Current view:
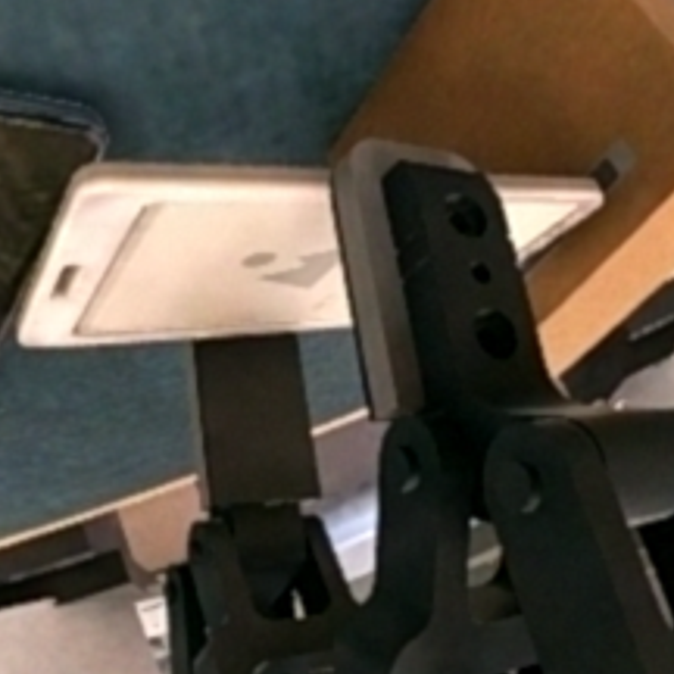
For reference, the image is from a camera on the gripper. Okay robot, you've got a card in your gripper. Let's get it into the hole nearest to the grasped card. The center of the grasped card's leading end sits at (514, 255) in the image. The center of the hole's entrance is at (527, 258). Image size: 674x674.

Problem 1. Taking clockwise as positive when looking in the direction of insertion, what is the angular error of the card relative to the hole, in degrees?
12°
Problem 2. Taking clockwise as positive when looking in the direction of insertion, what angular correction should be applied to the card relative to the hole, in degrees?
-12°
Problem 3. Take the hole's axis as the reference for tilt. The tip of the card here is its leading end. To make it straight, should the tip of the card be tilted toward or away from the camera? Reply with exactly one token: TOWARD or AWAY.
AWAY
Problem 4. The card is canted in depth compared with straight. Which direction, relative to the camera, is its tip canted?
Toward the camera
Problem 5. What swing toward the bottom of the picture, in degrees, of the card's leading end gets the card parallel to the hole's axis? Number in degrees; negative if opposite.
-1
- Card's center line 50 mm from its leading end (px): (298, 264)
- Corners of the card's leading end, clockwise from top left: (438, 299), (599, 179), (608, 200), (443, 316)
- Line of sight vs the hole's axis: 41°
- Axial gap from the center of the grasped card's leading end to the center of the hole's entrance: 3.1 mm
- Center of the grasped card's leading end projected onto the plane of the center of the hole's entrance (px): (524, 255)
